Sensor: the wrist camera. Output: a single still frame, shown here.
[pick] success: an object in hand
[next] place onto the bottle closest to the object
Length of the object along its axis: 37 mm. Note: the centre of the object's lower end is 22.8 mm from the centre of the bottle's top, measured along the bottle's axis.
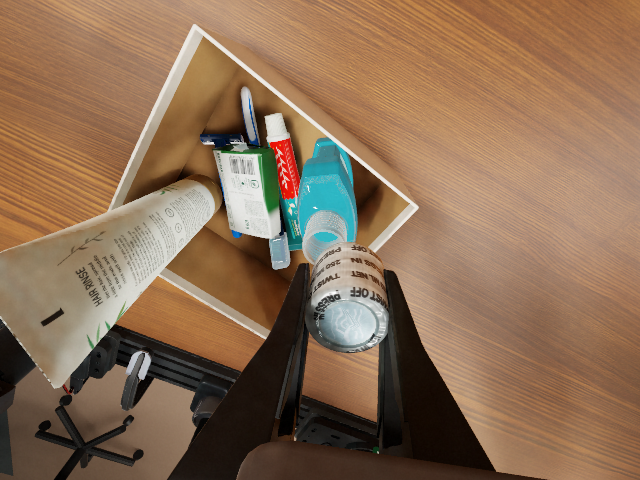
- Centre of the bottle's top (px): (324, 249)
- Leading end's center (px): (348, 269)
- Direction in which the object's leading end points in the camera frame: [0.10, -0.45, 0.89]
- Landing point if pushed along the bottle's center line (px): (347, 246)
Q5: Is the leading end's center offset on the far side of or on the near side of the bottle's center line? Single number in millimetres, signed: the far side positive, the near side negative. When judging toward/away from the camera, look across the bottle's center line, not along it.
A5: -2.1
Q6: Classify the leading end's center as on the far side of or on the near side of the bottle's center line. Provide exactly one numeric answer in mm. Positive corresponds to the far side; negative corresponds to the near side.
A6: -2.1
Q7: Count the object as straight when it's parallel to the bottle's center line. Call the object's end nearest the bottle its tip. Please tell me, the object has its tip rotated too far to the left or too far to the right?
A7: Too far to the right.
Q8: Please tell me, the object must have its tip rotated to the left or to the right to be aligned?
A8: To the left.
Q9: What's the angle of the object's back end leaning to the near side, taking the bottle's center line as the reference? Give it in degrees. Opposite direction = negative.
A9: 0
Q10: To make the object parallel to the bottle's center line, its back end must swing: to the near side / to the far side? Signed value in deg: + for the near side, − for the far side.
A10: 0
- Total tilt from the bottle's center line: 2 degrees
